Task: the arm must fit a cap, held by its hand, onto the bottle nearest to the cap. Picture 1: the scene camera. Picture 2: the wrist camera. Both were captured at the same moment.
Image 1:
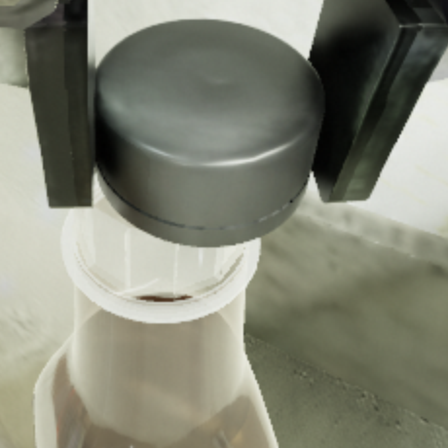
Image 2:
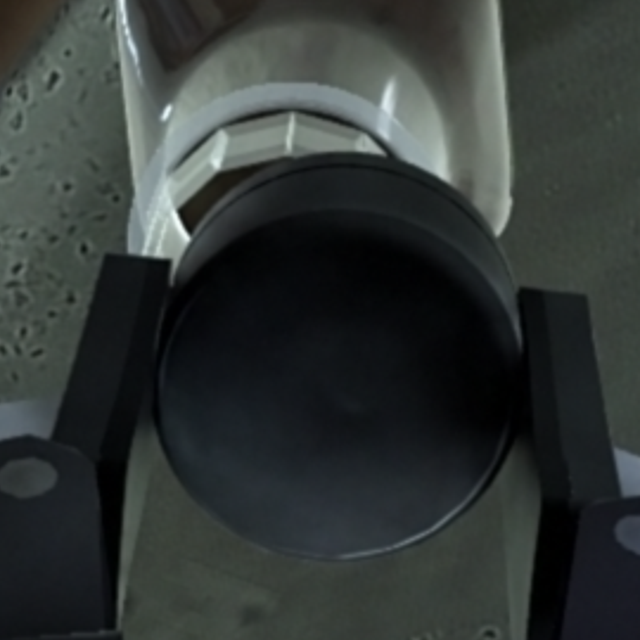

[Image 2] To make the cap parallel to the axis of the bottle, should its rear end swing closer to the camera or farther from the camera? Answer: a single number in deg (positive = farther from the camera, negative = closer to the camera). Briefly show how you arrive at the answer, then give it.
If it were straight, the cap would be seen about 20° from end-on
It's seen about 25° from end-on
Its rear end leans 25 - 20 = 5° farther from the camera, so its leading end points closer to the camera
=> -5
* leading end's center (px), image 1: [201, 157]
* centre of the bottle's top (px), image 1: [163, 168]
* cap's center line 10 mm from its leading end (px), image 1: [206, 115]
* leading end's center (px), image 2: [342, 317]
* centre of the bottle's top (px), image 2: [284, 291]
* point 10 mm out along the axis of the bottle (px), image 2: [279, 323]
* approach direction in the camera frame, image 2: [-0.01, -0.10, 0.99]
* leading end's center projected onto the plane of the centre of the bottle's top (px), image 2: [343, 306]
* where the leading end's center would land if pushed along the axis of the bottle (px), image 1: [200, 171]
